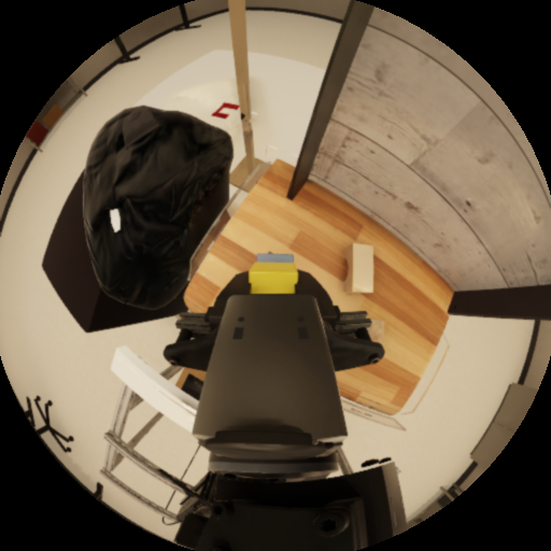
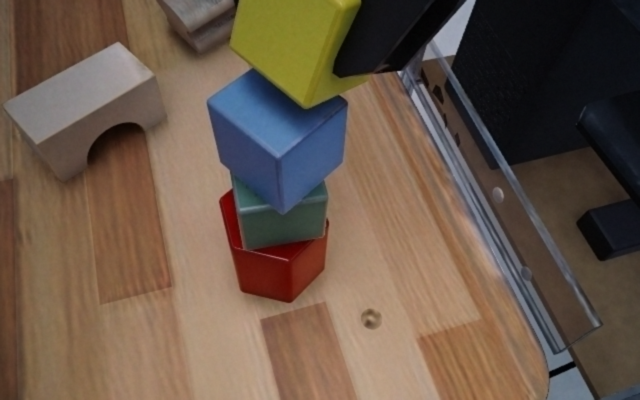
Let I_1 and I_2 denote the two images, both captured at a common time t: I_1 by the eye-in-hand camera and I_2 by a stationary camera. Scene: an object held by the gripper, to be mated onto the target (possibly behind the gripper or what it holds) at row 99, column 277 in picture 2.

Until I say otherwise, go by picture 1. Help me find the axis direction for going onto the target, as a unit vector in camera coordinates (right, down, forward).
[-0.03, 0.09, 1.00]
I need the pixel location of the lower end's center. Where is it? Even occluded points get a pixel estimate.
[274, 281]
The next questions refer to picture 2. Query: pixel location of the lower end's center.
[300, 66]
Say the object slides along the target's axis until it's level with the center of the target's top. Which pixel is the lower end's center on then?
[299, 86]
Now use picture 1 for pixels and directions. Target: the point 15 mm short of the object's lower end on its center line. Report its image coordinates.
[273, 288]
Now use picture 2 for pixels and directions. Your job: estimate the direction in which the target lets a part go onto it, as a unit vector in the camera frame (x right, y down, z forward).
[-0.06, 0.52, 0.85]
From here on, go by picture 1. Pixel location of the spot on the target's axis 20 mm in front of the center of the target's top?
[275, 268]
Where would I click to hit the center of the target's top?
[274, 271]
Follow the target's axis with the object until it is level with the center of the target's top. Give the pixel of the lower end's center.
[273, 282]
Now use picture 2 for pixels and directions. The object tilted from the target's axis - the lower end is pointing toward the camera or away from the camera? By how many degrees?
13° toward
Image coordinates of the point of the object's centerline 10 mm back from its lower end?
[311, 35]
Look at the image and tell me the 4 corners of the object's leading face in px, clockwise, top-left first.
[225, 48], [296, 28], [368, 82], [304, 112]
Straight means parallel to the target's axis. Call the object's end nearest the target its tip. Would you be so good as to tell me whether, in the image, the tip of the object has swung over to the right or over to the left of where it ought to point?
It has swung 15° over to the left.
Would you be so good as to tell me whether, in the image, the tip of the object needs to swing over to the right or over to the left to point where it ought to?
It needs to swing 15° over to the right.
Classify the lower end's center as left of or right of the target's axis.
Right
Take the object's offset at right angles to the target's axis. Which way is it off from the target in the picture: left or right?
Right
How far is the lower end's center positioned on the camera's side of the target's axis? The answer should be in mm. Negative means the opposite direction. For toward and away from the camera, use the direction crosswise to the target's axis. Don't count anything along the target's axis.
-5.5
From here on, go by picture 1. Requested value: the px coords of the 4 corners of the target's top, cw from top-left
[256, 252], [294, 253], [293, 291], [255, 290]
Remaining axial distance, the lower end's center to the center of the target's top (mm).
7.6 mm
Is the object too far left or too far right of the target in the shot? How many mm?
Left, 0.8 mm
